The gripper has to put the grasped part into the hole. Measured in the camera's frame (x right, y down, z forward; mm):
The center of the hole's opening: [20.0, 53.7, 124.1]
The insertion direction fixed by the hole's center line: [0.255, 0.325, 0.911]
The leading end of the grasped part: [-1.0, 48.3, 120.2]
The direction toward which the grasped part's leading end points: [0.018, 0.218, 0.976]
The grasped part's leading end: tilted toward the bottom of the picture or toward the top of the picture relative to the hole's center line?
up

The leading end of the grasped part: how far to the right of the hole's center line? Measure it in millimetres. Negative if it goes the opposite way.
-18.9

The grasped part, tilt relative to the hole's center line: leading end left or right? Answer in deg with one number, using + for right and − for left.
-13.7

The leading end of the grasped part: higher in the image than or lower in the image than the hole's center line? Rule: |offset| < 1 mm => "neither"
higher
